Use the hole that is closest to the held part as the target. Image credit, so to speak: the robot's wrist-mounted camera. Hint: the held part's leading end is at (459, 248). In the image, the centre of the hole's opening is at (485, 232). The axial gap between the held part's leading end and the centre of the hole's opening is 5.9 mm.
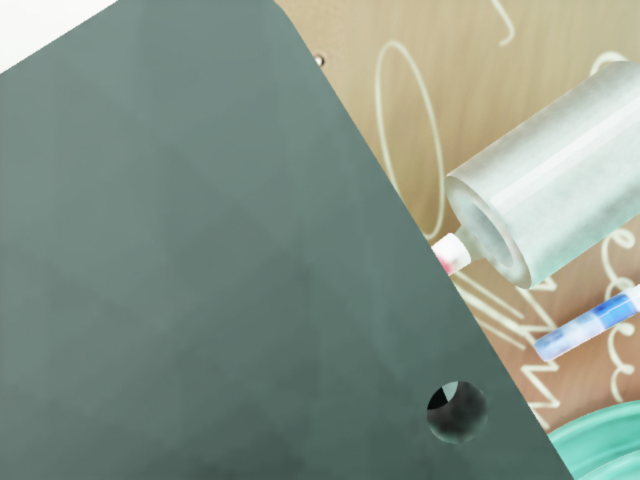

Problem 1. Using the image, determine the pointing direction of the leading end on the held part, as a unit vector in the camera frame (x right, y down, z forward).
[0.83, -0.55, 0.11]
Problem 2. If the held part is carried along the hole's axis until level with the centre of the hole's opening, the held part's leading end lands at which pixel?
(480, 233)
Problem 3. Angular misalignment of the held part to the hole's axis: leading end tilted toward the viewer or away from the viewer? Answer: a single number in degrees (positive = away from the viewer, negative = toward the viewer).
4.4
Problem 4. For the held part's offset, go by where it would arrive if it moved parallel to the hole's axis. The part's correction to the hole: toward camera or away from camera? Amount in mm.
Toward camera, 4 mm.
